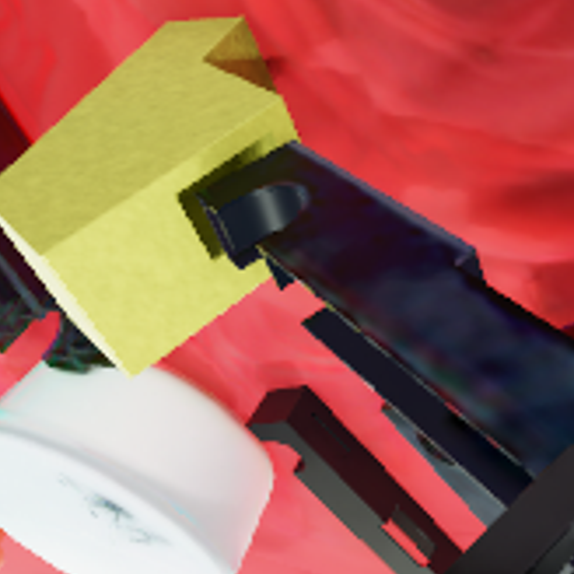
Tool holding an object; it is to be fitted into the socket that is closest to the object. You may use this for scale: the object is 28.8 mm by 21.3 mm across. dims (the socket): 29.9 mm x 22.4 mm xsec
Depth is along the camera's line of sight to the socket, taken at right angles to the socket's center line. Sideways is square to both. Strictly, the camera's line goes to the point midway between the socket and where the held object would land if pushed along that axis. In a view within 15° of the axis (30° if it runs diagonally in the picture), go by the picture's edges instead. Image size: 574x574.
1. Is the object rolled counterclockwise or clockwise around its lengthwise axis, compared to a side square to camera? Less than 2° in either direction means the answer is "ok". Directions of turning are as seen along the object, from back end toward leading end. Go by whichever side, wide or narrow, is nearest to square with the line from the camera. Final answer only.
clockwise
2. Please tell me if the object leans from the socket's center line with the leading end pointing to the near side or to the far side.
far side
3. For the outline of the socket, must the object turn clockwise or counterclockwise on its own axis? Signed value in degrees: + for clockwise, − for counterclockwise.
-2
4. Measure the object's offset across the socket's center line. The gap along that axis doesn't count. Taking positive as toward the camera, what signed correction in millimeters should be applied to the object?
+3 mm
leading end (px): [260, 199]
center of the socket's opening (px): [242, 196]
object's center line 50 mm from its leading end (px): [359, 272]
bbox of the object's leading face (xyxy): [195, 138, 320, 260]
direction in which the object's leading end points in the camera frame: [-0.58, -0.37, 0.72]
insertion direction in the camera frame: [-0.65, -0.35, 0.68]
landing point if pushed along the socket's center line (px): [255, 196]
